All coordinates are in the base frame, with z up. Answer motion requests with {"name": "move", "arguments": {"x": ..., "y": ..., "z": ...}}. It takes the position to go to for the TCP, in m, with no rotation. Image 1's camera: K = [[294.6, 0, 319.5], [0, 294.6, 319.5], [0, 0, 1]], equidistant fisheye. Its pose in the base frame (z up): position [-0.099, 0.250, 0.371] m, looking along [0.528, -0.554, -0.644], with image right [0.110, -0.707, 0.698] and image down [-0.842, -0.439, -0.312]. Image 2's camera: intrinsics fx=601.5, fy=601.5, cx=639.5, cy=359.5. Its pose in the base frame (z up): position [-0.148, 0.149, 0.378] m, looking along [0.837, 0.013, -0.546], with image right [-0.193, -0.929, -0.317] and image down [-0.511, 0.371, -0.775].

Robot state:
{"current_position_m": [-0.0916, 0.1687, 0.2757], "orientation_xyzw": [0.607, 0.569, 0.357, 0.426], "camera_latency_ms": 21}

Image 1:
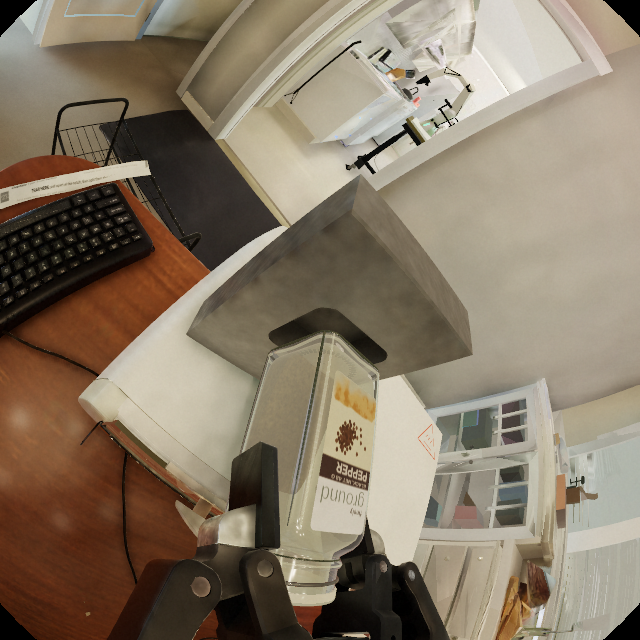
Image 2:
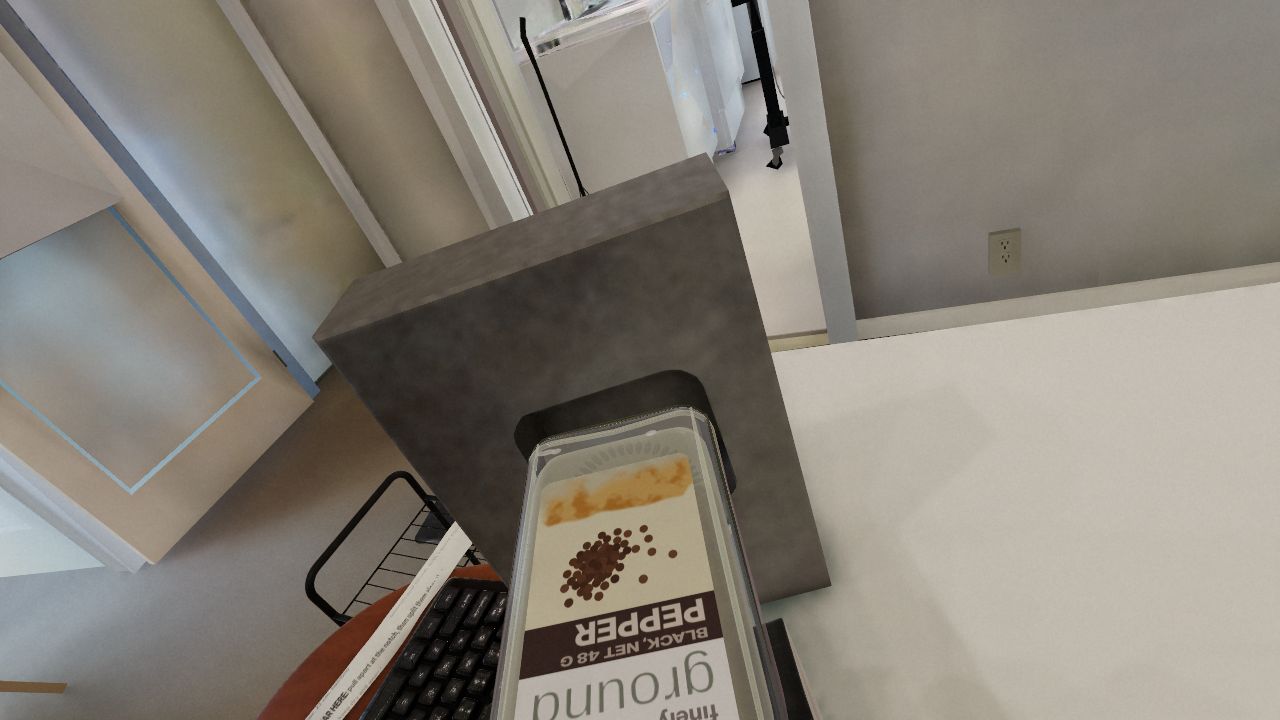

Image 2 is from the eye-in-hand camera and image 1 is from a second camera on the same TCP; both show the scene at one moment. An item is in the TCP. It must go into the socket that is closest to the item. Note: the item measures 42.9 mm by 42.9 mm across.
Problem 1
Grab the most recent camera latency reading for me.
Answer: 21 ms
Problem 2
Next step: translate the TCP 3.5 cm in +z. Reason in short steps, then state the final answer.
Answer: Now at [-0.0916, 0.1687, 0.2757]
Move by [0.0000, 0.0000, 0.0350]
x: -0.0916 + 0.0000 = -0.0916
y: 0.1687 + 0.0000 = 0.1687
z: 0.2757 + 0.0350 = 0.3107
Answer: {"name": "move", "arguments": {"x": -0.0916, "y": 0.1687, "z": 0.3107}}
